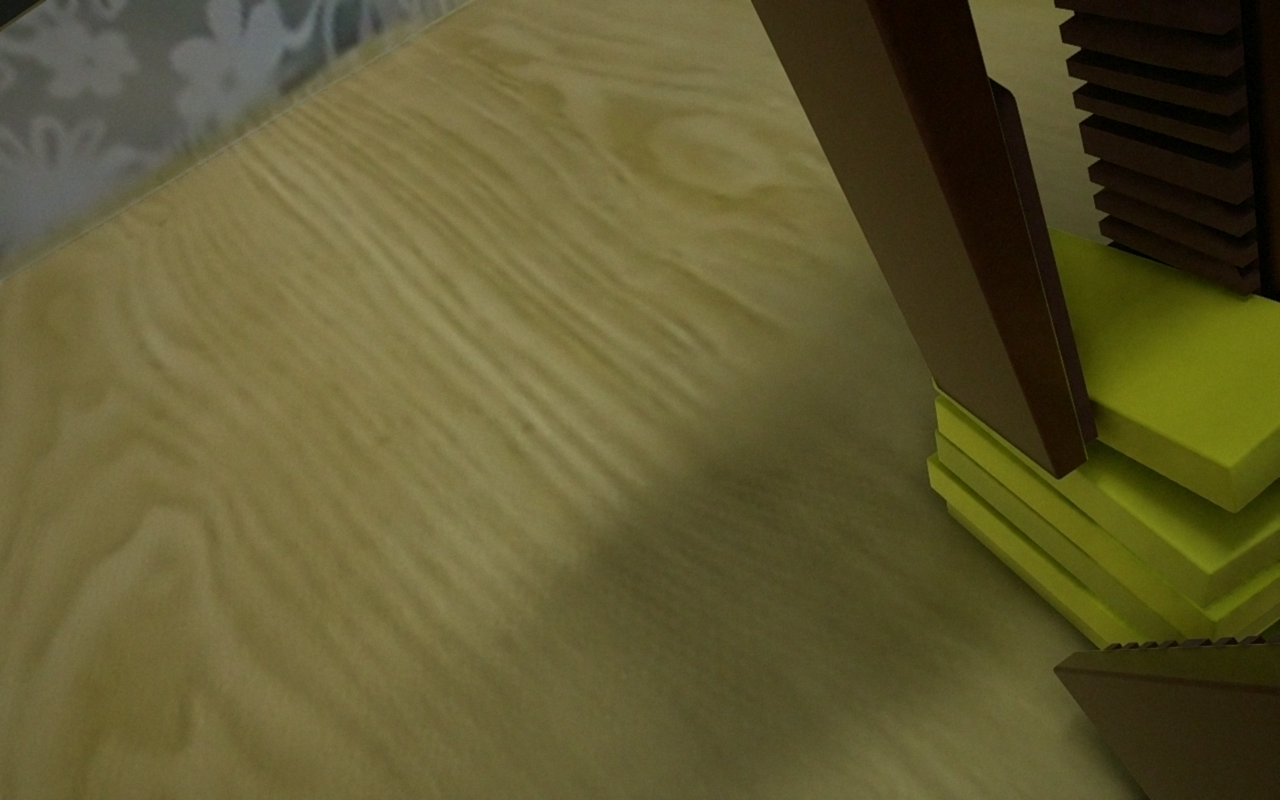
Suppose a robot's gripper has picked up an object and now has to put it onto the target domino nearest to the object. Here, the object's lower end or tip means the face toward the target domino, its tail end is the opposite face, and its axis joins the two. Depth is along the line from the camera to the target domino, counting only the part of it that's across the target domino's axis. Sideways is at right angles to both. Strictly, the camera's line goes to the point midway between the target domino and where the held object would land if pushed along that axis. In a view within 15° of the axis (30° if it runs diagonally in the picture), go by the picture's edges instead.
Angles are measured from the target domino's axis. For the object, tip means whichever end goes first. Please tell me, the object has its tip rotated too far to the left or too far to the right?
Too far to the right.
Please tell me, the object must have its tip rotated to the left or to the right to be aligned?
To the left.
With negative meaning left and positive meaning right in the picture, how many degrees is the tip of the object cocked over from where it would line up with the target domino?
10°
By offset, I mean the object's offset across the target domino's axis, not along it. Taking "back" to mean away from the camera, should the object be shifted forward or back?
forward
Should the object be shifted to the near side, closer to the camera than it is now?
Yes
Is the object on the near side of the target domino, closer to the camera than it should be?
No
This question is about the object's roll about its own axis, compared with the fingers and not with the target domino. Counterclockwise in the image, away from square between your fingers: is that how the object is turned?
Yes
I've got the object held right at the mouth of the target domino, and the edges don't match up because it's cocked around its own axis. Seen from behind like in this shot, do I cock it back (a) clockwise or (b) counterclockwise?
a
